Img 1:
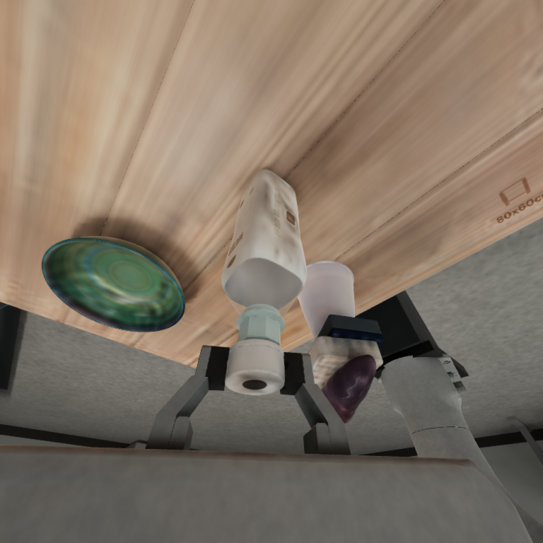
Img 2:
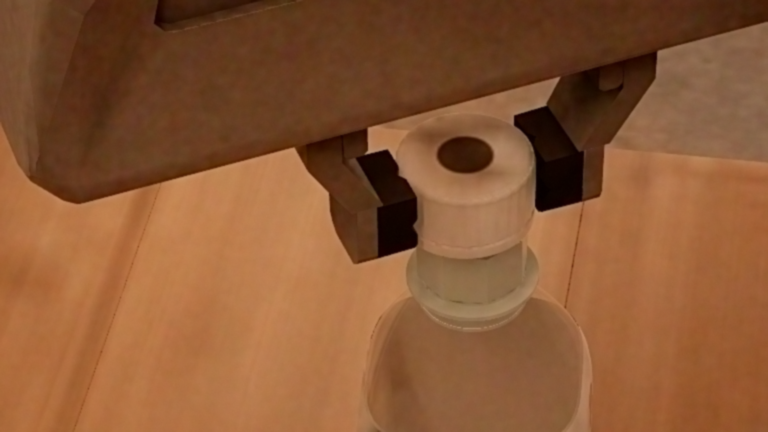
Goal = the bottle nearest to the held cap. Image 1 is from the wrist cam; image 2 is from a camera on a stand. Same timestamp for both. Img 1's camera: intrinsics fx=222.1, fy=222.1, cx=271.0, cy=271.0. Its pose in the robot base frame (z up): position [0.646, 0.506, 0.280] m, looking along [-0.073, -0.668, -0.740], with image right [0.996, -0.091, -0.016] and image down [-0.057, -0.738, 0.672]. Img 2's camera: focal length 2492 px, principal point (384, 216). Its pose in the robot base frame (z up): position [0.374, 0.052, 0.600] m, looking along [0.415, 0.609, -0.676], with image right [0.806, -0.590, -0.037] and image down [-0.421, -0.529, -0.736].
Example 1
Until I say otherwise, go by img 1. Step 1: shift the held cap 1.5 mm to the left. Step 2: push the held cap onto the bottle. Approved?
Not yet. That move goes the wrong way. Move the held cap 1.5 mm to the right. Then slide it straight on.
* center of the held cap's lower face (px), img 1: (256, 353)
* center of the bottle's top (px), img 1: (259, 348)
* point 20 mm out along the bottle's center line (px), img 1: (257, 383)
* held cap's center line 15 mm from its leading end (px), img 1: (254, 380)
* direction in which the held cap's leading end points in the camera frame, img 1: [0.00, -0.67, 0.74]
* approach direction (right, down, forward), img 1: [0.02, -0.67, 0.74]
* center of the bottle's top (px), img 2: (471, 221)
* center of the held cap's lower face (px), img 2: (465, 213)
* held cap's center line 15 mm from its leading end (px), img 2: (465, 163)
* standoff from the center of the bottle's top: 3.3 mm
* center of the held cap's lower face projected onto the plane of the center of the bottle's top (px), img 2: (465, 223)
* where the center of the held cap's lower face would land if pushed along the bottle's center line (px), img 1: (256, 347)
